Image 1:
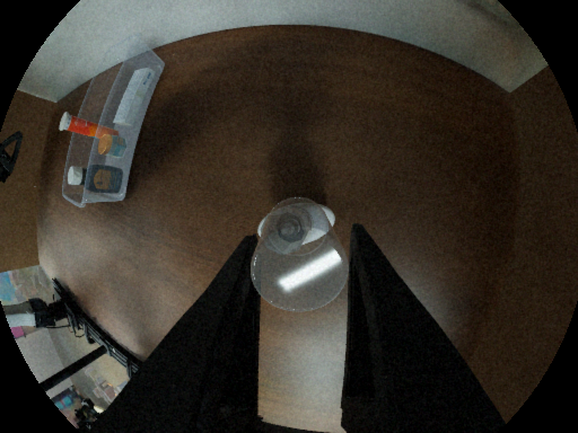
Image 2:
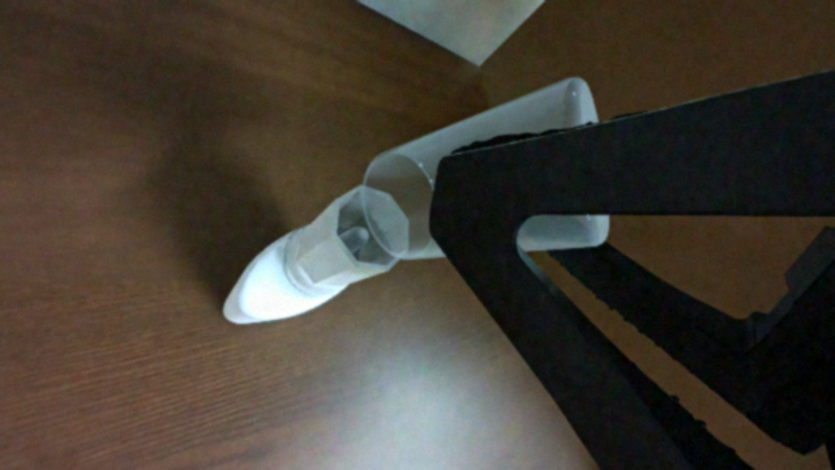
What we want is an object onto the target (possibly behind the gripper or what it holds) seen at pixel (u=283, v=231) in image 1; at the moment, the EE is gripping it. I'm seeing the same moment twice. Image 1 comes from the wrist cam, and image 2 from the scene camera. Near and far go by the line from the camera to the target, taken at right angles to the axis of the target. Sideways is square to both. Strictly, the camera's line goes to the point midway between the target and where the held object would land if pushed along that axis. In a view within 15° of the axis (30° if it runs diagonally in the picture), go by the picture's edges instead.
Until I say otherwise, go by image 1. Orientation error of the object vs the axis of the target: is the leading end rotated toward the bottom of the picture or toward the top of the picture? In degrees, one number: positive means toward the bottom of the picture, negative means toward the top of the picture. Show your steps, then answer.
Leading end at [297, 227]
30 mm back along its center line: [298, 252]
If it were straight, that would be at [287, 235]
The difference has a component of 17.9 px toward the bottom of the picture
At about 2.71 px/mm, that's 17.9 / 2.71 = 6.6 mm
Its tail end leans asin(6.6 / 30) = 13° that way, so its leading end points toward the top of the picture
So: -13

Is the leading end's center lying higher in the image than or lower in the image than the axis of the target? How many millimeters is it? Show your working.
Leading end at [297, 227], target at [283, 231]
Gap along the axis ≈ 6.5 mm
Pushed straight on, it lands at [298, 226]
Its miss has a component of 5.2 px toward the top of the picture
Scale that way ≈ 1.85 px/mm
Offset = 5.2 / 1.85 = 2.8 mm
So: Higher, 2.8 mm

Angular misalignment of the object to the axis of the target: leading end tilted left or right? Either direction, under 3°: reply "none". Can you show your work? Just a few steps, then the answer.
Leading end at [297, 227]
30 mm back along its center line: [298, 252]
If it were straight, that would be at [287, 235]
The difference has a component of 10.6 px right
At about 2.73 px/mm, that's 10.6 / 2.73 = 3.9 mm
Its tail end leans asin(3.9 / 30) = 7° that way, so its leading end points left
So: Left
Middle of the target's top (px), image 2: [374, 227]
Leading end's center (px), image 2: [405, 204]
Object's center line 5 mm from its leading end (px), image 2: [418, 201]
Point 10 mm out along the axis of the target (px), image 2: [392, 215]
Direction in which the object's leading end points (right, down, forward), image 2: [-0.75, 0.09, 0.65]
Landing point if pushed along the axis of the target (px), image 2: [393, 212]
